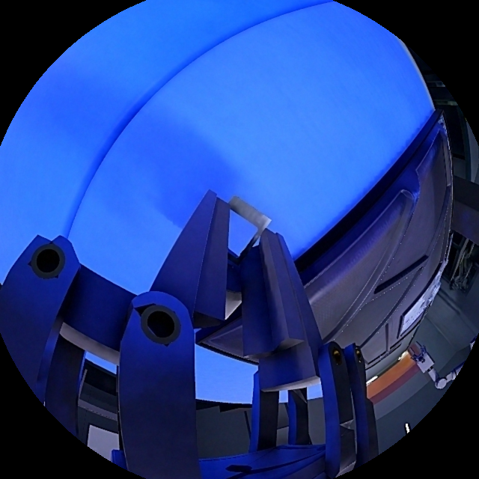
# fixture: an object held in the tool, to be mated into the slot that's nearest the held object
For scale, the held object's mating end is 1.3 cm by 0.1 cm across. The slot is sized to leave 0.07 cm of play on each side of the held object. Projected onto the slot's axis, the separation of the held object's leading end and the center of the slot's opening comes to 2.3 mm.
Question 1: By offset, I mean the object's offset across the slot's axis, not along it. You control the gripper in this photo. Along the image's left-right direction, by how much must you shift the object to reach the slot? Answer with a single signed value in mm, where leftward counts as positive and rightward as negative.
+1.9 mm
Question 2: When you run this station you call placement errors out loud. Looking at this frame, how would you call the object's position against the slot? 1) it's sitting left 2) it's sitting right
2
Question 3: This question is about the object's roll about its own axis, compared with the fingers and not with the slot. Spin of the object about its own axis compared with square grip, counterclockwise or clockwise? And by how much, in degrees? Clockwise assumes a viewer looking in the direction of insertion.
Clockwise, 19 degrees
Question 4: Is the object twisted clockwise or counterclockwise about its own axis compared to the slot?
Clockwise
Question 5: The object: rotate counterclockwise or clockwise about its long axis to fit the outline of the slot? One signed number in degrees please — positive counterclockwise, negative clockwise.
+18
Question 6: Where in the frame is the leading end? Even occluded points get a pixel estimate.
(228, 258)
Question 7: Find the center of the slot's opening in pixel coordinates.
(221, 261)
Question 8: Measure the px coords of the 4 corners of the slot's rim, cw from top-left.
(209, 254), (233, 265), (233, 268), (209, 256)
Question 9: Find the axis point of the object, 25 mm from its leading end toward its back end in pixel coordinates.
(255, 219)
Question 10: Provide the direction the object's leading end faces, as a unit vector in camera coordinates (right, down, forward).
[-0.56, 0.80, 0.24]
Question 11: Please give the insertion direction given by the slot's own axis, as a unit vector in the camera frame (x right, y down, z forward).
[-0.55, 0.78, 0.29]
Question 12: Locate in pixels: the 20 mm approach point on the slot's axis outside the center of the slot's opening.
(243, 230)
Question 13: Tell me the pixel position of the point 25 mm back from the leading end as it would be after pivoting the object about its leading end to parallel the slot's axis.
(255, 219)
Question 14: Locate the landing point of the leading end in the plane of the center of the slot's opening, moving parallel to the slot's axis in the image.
(225, 261)
